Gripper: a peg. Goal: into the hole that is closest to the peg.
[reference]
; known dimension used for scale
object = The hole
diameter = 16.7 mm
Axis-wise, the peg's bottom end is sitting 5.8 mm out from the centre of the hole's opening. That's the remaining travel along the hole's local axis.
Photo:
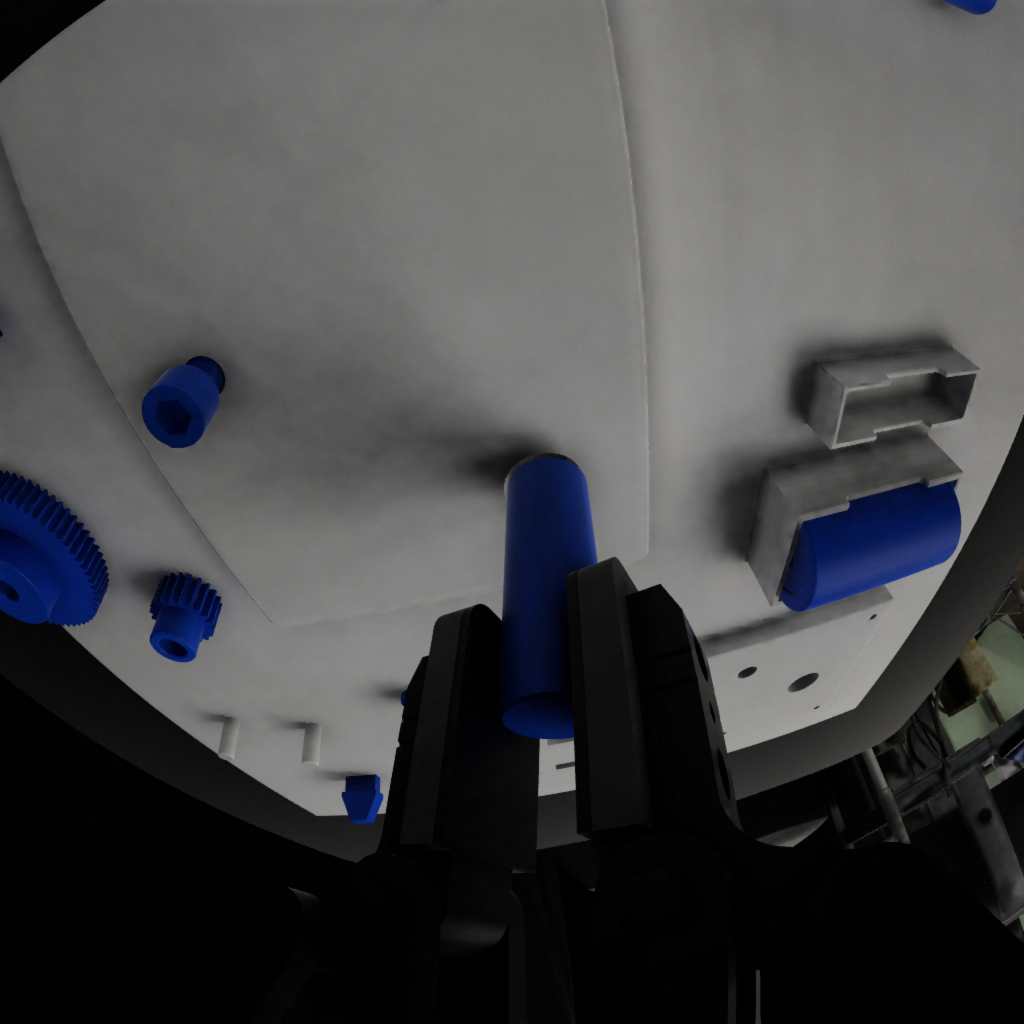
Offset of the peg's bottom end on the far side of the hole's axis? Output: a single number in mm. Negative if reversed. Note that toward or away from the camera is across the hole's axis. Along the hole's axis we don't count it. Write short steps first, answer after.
Leading end at (547, 487), hole at (543, 485)
Gap along the axis ≈ 5.8 mm
Pushed straight in, it lands at (543, 470)
Its miss has a component of 15.0 px to the near side
Scale that way ≈ 3.67 px/mm
Offset = 15.0 / 3.67 = 4.1 mm
Final answer: -4.1
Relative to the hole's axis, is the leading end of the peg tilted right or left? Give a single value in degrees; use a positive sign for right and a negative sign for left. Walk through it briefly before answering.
Leading end at (547, 487)
30 mm back along its center line: (552, 610)
If it were straight, that would be at (576, 606)
The difference has a component of 23.9 px left
At about 6.26 px/mm, that's 23.9 / 6.26 = 3.8 mm
Its rear end leans asin(3.8 / 30) = 7° that way, so its leading end points right
Final answer: 7
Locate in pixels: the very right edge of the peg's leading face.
(587, 481)
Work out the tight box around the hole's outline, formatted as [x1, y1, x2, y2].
[504, 453, 582, 514]
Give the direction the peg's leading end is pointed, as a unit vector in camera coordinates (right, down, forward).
[0.02, -0.69, 0.73]
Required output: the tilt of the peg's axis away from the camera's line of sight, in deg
41
